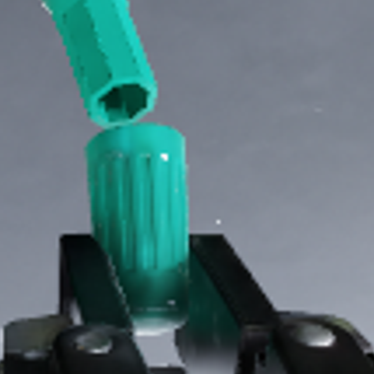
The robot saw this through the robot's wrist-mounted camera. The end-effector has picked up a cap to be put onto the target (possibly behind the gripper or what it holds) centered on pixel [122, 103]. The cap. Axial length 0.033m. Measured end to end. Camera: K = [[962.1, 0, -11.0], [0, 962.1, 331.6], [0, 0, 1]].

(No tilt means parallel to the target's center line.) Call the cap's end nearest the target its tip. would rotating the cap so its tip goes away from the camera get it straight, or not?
yes
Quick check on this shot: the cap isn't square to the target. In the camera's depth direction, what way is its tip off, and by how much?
Toward the camera, 12°
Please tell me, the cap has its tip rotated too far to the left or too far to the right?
Too far to the right.
